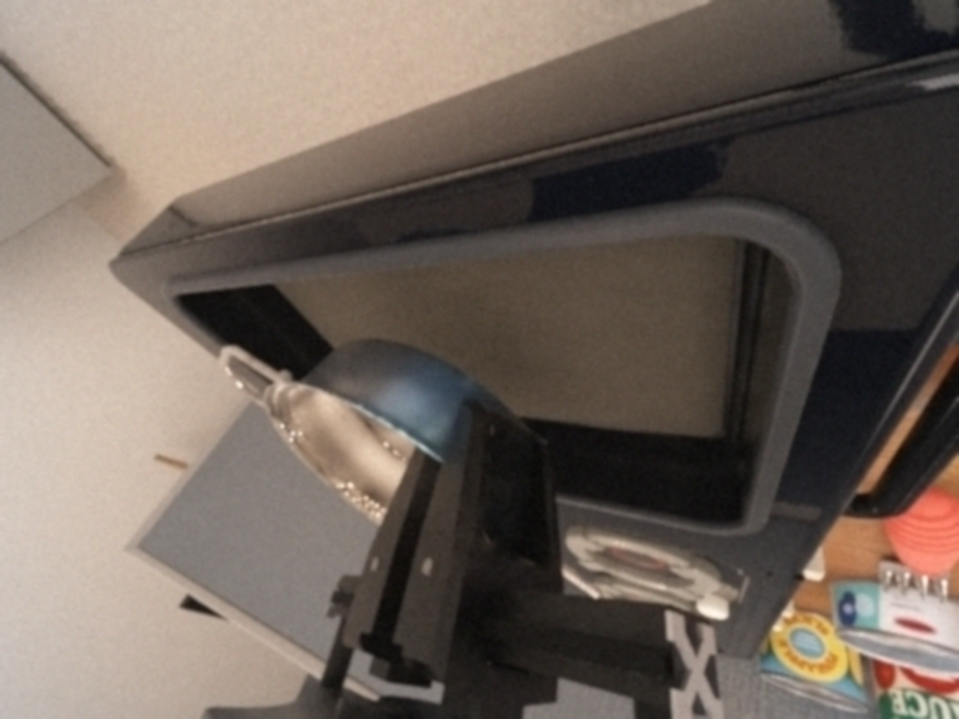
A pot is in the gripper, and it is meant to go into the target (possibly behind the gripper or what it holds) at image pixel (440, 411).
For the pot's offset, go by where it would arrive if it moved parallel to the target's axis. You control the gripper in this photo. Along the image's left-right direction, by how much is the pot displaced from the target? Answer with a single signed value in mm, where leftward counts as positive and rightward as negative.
-2.0 mm
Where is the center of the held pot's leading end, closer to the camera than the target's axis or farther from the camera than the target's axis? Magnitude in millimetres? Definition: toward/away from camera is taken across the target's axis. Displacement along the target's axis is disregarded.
closer, 8.1 mm
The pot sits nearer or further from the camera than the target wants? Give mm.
Nearer, 8.1 mm.
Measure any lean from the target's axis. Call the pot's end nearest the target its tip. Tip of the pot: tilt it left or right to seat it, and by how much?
Left by 10°
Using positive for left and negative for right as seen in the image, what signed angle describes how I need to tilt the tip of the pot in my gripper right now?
10°
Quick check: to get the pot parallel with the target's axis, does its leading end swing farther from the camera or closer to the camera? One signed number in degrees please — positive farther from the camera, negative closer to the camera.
-4
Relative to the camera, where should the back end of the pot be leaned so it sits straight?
Away from the camera
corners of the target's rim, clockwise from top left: [158, 295], [818, 221], [744, 537], [354, 454]
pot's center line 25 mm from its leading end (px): [397, 486]
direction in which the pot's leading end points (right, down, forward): [0.48, -0.66, 0.59]
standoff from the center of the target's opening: 10.5 mm
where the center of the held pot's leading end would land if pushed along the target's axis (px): [448, 406]
